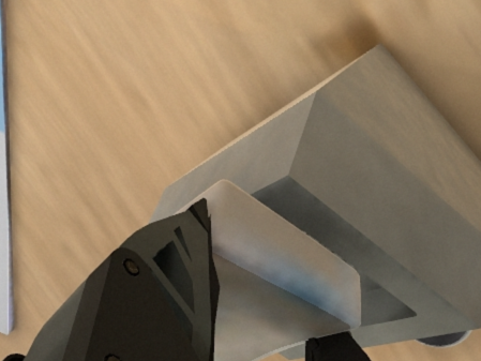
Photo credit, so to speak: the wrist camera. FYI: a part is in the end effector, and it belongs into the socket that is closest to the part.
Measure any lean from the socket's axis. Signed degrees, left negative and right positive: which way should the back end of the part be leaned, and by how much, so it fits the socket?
-7°
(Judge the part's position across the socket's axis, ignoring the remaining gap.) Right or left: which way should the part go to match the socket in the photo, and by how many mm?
Right, 23.2 mm
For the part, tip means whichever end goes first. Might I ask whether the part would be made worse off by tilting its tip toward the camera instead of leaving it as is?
No
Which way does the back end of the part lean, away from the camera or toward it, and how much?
Toward the camera, 10 degrees.
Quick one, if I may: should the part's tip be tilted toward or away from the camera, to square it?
Toward
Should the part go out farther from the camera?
Yes
